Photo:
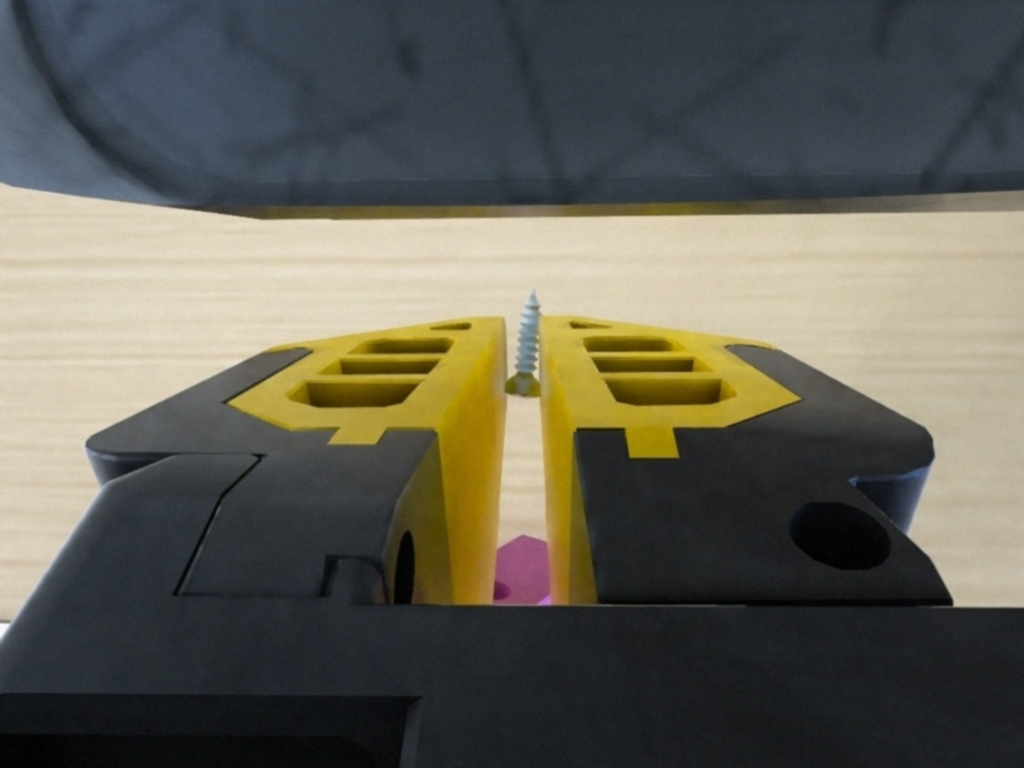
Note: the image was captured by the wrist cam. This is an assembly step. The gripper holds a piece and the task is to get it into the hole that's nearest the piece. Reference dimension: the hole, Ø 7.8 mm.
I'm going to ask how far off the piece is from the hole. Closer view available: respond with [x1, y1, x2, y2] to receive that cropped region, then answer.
[210, 198, 780, 768]
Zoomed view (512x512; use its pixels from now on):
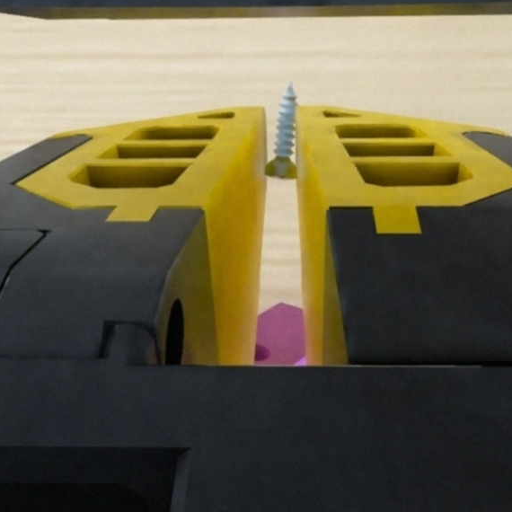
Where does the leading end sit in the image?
[280, 177]
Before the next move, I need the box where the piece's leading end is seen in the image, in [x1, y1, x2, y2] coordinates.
[259, 173, 301, 182]
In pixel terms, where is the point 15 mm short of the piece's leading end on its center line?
[290, 89]
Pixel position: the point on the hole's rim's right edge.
[271, 354]
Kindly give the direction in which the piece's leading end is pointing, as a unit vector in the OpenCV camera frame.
[-0.11, 0.98, 0.17]
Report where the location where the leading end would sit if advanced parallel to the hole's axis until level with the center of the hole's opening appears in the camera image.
[257, 364]
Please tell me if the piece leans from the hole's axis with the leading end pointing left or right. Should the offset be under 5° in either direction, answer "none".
none
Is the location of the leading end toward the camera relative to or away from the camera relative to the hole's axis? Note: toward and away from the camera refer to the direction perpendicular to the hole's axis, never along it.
Toward
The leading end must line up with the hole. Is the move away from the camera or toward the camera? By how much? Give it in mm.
Away, 4.9 mm
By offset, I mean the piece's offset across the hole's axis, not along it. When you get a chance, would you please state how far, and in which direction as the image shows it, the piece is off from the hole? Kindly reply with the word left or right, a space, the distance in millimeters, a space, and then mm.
right 1.6 mm
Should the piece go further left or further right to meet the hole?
left
